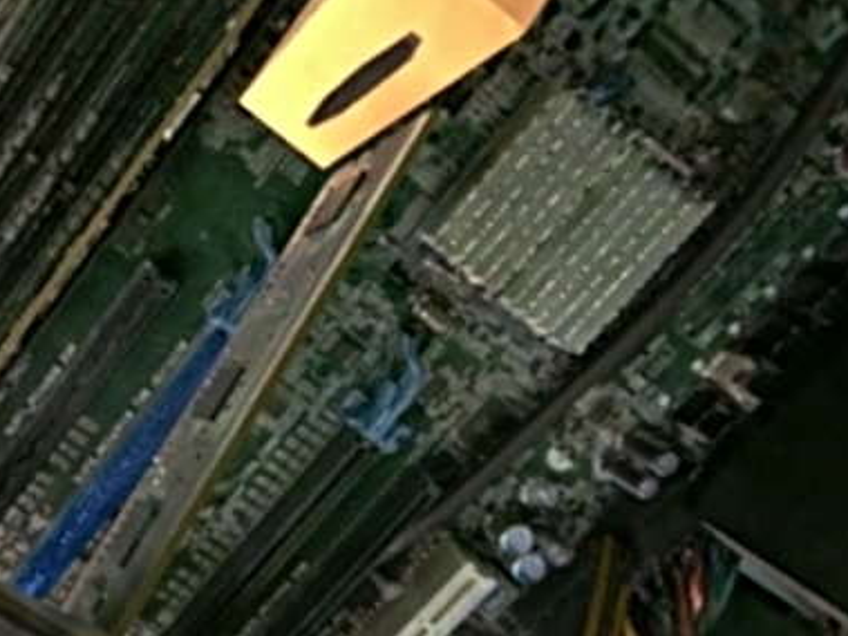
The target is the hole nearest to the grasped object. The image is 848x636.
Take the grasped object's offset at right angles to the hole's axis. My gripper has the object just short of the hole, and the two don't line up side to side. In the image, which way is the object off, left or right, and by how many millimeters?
Right, 8.6 mm
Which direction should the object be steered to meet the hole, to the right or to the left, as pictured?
It should be steered to the left.
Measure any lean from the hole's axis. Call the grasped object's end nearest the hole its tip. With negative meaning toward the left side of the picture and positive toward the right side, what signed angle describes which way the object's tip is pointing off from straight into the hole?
-2°
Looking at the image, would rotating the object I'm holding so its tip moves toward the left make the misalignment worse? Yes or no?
Yes
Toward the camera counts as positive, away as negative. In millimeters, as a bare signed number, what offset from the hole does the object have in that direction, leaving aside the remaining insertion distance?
-2.3
